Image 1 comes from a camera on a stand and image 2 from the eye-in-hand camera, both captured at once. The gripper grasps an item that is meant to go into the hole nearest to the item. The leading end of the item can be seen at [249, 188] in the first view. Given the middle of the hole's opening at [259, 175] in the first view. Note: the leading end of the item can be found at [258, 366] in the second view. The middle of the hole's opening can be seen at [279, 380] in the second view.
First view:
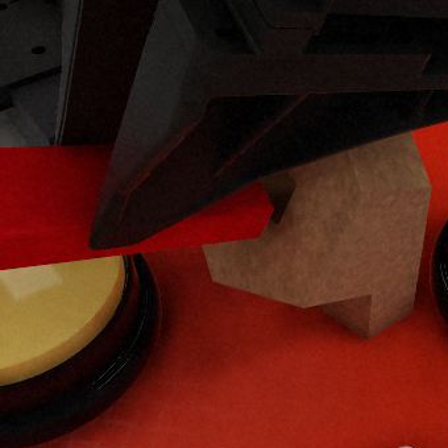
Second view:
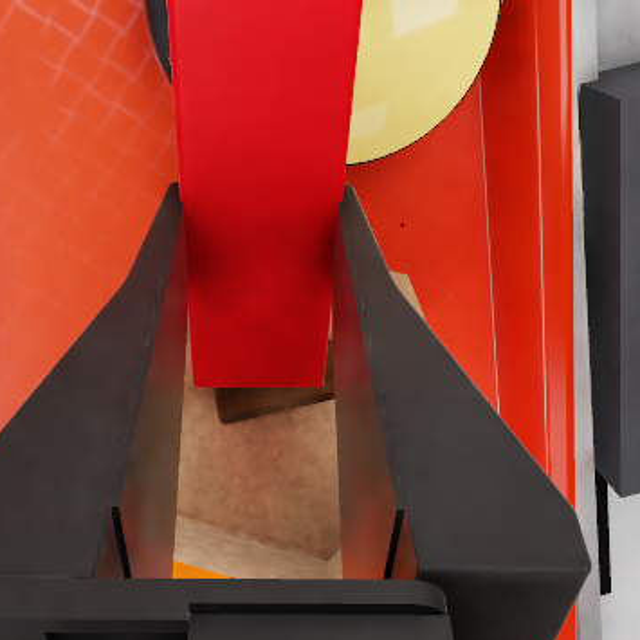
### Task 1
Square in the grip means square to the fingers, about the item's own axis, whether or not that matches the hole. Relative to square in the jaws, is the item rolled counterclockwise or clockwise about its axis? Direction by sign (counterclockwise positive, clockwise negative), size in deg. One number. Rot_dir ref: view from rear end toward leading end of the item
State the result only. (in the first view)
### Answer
1

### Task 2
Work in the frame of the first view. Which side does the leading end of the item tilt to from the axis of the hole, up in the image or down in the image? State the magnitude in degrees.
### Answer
2° up

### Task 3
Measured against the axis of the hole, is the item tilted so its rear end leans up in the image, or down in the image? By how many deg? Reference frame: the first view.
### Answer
2° down

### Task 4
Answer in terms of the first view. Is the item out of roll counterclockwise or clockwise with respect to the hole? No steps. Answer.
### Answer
clockwise

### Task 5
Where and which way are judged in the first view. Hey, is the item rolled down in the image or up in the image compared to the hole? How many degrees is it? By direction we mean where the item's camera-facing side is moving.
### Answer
11° down

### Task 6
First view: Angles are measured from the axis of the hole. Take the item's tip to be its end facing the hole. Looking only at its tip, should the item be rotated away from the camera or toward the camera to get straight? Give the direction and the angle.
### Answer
Away from the camera, 11°

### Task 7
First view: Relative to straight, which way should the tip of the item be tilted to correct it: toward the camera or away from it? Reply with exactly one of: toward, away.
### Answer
away
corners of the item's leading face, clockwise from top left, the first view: [239, 137], [276, 209], [260, 239], [225, 168]
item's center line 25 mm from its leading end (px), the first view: [169, 194]
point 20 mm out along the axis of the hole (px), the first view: [204, 176]
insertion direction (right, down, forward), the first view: [0.62, -0.06, 0.78]
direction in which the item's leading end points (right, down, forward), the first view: [0.75, -0.09, 0.65]
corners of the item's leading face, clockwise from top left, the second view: [194, 343], [320, 343], [324, 390], [192, 390]
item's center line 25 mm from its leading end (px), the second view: [259, 284]
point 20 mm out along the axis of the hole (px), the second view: [272, 332]
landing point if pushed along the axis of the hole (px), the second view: [260, 379]
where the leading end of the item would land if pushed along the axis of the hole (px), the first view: [264, 187]

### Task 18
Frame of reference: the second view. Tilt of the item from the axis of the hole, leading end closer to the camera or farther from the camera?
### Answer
closer
